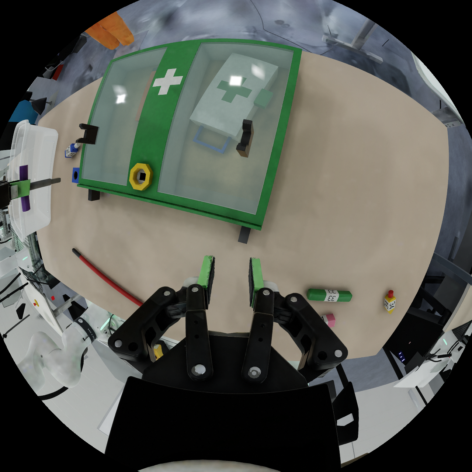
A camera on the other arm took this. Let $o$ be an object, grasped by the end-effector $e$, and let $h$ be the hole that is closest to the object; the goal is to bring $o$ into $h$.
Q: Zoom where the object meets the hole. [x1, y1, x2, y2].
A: [20, 140, 120, 240]
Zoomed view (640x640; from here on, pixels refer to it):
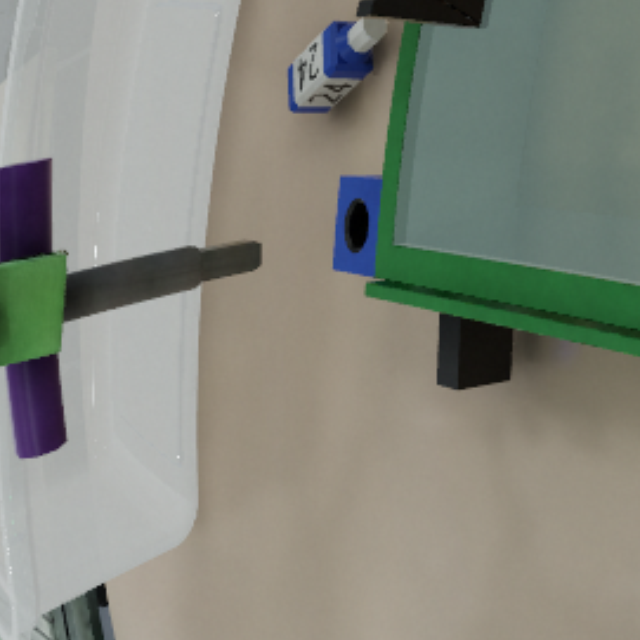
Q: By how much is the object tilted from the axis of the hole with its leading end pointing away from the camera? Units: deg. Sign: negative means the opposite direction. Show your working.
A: Leading end at (257, 253)
30 mm back along its center line: (168, 272)
If it were straight, that would be at (168, 264)
The difference has a component of 0.5 px further from the camera
At about 1.19 px/mm, that's 0.5 / 1.19 = 0.4 mm
Its back end leans asin(0.4 / 30) = 1° that way, so its leading end points nearer to the camera
Answer: -1
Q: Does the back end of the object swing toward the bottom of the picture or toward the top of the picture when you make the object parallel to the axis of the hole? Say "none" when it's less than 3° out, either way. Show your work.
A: Leading end at (257, 253)
30 mm back along its center line: (168, 272)
If it were straight, that would be at (168, 264)
The difference has a component of 8.4 px toward the bottom of the picture
At about 3.95 px/mm, that's 8.4 / 3.95 = 2.1 mm
Its back end leans asin(2.1 / 30) = 4° that way, so its leading end points toward the top of the picture
Answer: up
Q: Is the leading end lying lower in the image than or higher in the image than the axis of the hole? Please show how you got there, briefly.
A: Leading end at (257, 253), hole at (356, 225)
Gap along the axis ≈ 34.9 mm
Pushed straight in, it lands at (354, 244)
Its miss has a component of 18.1 px toward the bottom of the picture
Scale that way ≈ 3.46 px/mm
Offset = 18.1 / 3.46 = 5.2 mm
Answer: lower
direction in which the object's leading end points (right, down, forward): [0.16, -0.35, 0.92]
